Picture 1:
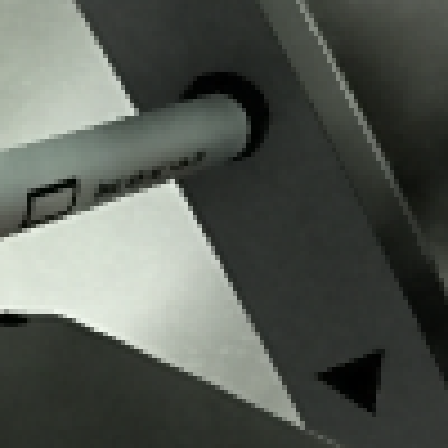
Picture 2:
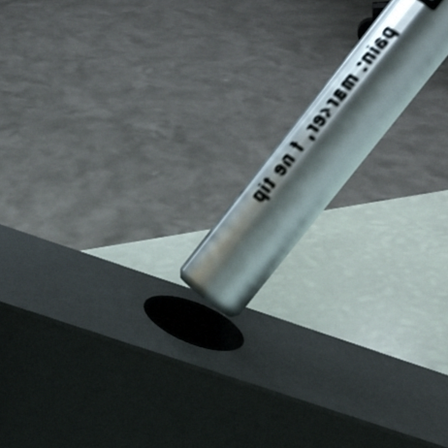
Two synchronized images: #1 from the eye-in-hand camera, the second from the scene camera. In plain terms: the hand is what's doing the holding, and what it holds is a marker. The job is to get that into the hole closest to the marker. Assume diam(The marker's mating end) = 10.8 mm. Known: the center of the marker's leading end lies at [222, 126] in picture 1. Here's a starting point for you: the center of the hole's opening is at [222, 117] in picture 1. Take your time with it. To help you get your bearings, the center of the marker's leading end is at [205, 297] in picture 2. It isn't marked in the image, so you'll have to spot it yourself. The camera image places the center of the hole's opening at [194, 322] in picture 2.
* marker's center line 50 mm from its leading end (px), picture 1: [35, 185]
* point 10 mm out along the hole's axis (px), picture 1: [213, 140]
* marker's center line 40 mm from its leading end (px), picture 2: [387, 66]
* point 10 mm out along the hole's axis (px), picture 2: [219, 261]
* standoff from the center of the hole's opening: 0.0045 m
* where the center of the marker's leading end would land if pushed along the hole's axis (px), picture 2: [194, 324]
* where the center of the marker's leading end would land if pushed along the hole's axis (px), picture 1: [226, 116]
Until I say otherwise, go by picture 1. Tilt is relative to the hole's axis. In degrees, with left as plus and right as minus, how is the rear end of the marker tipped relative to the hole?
+23°
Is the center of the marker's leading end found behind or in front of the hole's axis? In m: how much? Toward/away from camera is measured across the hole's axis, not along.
in front, 0.0005 m
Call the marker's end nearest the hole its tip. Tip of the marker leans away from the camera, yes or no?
Yes
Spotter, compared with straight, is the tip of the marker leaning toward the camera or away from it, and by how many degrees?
Away from the camera, 2°
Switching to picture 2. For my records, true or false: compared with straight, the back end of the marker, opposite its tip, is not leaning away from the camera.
False
